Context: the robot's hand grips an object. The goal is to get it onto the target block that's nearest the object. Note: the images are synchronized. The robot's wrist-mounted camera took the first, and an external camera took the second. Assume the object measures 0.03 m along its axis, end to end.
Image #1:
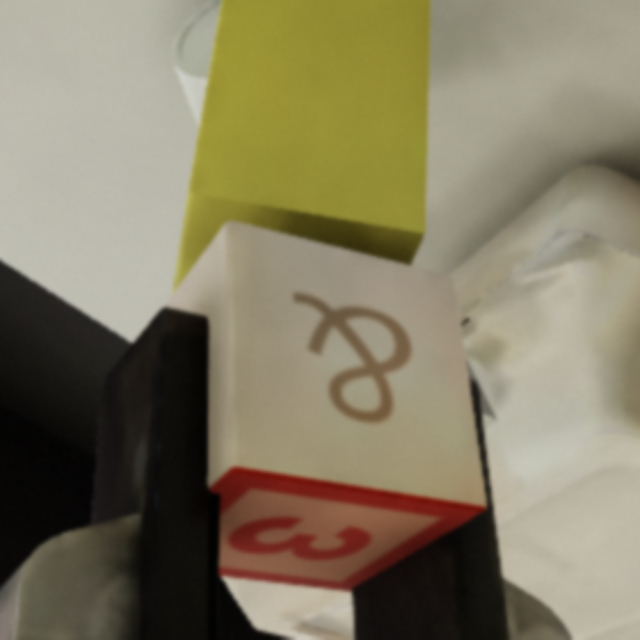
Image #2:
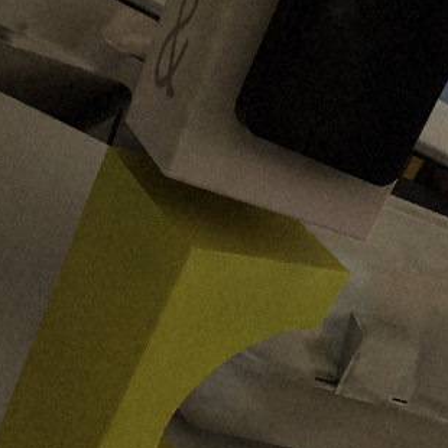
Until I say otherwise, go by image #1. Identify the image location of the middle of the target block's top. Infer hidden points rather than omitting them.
[287, 281]
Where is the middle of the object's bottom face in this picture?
[288, 309]
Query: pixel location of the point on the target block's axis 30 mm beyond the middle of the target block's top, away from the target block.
[264, 497]
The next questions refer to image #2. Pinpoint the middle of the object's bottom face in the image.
[238, 179]
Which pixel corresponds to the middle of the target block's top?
[229, 208]
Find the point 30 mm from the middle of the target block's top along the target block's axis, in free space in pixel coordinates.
[325, 8]
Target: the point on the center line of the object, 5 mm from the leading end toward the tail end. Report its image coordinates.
[252, 146]
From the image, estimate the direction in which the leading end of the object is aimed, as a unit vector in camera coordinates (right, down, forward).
[-0.37, 0.87, 0.31]
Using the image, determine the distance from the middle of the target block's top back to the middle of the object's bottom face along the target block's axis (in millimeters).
4.4 mm
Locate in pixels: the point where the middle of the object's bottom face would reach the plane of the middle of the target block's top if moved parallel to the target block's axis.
[226, 206]
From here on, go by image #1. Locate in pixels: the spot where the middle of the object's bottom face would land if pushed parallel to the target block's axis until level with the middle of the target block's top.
[291, 281]
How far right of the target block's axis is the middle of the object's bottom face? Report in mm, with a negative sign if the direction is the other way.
0.5
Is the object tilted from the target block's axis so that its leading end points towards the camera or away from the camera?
towards
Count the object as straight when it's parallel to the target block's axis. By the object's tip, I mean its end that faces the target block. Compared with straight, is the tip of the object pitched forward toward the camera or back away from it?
The tip is pitched forward toward the camera.
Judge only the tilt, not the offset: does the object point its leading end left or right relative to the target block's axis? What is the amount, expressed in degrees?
left, 8 degrees
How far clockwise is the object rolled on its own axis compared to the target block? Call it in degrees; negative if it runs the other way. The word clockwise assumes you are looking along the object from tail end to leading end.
17
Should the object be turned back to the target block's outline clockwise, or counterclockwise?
counterclockwise
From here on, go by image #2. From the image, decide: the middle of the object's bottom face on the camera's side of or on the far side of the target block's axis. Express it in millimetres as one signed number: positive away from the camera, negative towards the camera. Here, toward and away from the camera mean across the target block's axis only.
0.2
